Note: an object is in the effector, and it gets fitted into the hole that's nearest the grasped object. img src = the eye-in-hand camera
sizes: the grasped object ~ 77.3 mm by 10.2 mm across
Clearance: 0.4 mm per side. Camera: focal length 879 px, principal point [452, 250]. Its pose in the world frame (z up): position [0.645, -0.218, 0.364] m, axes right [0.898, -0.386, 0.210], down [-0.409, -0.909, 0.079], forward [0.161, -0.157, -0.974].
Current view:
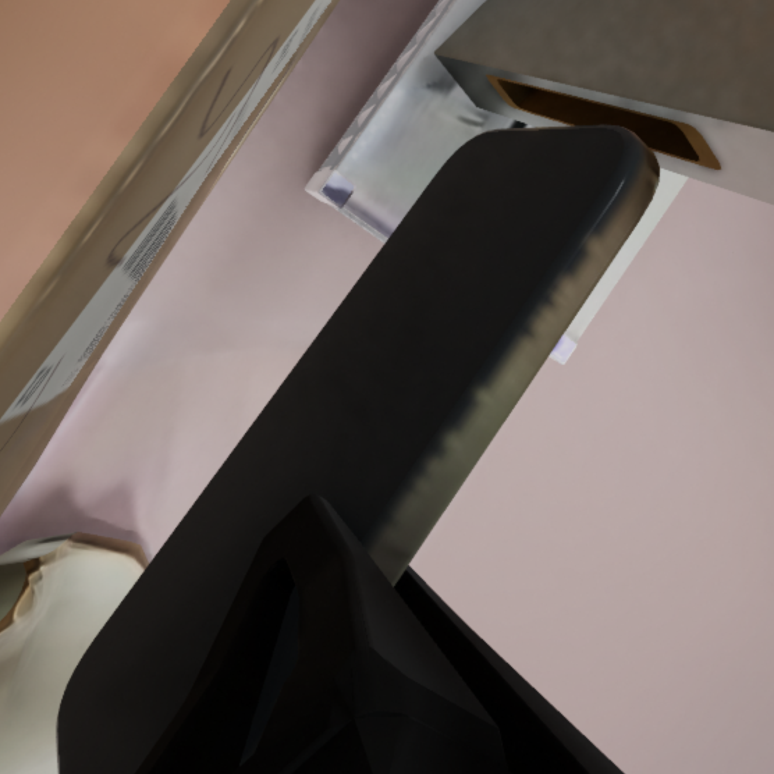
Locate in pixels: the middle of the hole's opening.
[583, 114]
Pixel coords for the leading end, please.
[560, 137]
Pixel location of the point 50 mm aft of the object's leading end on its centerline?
[431, 319]
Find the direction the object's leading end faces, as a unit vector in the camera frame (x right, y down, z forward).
[0.57, -0.80, 0.19]
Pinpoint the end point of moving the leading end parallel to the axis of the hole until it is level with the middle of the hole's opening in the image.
[589, 108]
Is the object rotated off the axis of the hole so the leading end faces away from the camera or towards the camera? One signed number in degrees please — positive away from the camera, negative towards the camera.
6
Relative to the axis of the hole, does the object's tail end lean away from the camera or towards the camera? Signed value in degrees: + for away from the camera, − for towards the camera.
-6
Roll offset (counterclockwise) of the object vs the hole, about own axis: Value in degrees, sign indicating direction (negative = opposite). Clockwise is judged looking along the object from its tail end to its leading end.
6
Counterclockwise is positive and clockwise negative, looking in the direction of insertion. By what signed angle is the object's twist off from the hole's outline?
+6°
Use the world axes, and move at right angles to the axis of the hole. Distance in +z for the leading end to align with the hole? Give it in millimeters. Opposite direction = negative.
-7
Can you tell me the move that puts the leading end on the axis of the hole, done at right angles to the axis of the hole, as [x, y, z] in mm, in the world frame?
[0.5, -1.2, -6.6]
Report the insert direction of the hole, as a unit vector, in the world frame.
[0.93, 0.36, 0.00]
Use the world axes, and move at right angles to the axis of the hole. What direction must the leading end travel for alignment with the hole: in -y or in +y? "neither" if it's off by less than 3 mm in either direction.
neither
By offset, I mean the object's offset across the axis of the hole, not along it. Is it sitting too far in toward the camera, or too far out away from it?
Too far in toward the camera
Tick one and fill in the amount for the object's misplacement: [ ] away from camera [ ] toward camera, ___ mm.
Toward camera, 7 mm
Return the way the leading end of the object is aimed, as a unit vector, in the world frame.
[0.87, 0.48, -0.12]
